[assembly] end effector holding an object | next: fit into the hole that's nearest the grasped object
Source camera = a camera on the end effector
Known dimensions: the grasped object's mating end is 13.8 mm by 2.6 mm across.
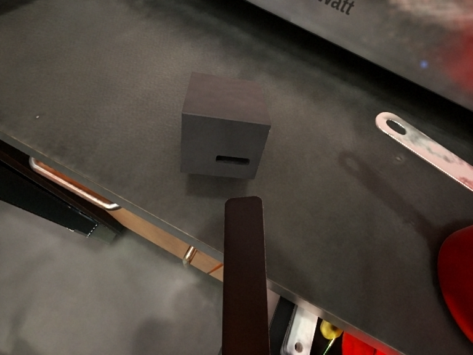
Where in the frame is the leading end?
(243, 198)

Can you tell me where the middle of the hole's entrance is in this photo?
(232, 160)

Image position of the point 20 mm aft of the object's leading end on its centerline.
(244, 246)

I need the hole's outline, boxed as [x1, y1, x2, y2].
[215, 155, 250, 165]

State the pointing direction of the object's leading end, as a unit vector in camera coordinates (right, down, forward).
[0.01, -0.67, 0.74]

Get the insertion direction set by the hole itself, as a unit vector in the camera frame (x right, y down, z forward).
[-0.05, -0.68, 0.73]

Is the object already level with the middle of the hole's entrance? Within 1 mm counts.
No

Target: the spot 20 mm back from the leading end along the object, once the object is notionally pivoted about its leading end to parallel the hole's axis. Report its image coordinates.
(248, 246)

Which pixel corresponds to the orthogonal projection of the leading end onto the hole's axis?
(235, 200)

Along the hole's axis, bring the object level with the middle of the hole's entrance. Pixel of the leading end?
(239, 158)

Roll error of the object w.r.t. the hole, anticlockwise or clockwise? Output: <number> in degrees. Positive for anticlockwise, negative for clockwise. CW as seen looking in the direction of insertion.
+18

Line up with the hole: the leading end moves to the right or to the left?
Left

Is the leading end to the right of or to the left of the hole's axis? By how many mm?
Right, 3 mm

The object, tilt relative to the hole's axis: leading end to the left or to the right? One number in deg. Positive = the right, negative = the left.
+3

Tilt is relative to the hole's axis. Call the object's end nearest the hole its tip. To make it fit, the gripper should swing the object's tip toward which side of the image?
Left

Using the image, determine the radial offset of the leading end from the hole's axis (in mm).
3 mm
